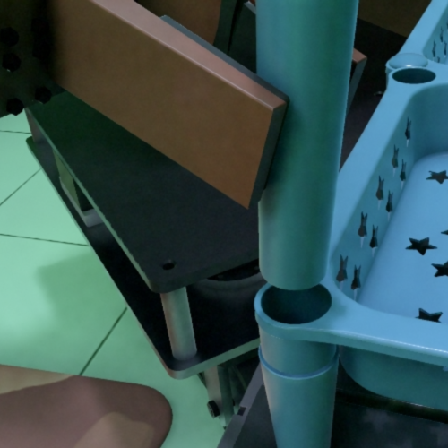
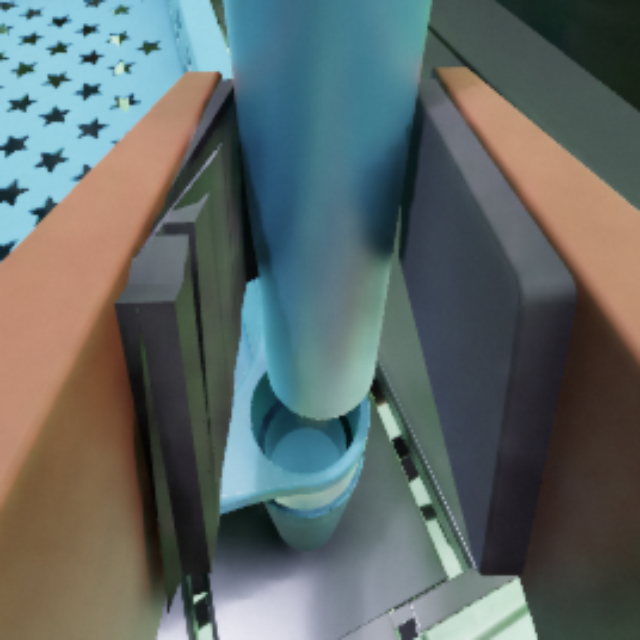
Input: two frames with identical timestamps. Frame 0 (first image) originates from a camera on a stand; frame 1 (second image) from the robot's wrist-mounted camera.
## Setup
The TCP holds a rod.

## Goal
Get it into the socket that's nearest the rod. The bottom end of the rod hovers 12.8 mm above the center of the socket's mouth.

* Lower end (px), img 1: (293, 270)
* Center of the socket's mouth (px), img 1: (296, 299)
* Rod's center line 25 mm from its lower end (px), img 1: (297, 190)
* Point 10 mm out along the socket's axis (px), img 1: (294, 271)
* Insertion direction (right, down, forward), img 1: [0.07, 0.80, 0.59]
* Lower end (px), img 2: (320, 366)
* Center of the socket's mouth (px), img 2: (304, 408)
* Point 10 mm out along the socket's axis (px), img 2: (304, 384)
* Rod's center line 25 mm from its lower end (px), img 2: (322, 269)
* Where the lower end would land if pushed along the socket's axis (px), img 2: (319, 397)
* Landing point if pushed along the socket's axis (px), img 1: (295, 307)

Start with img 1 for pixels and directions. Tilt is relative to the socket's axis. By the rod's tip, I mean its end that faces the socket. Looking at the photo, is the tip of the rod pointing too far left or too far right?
It's pointing too far left.

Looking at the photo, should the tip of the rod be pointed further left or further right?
It should be pointed further right.

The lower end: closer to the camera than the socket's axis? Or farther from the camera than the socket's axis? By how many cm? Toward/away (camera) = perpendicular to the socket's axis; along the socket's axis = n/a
0.32 cm closer

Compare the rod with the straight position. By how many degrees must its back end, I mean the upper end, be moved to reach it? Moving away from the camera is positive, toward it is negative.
+4°
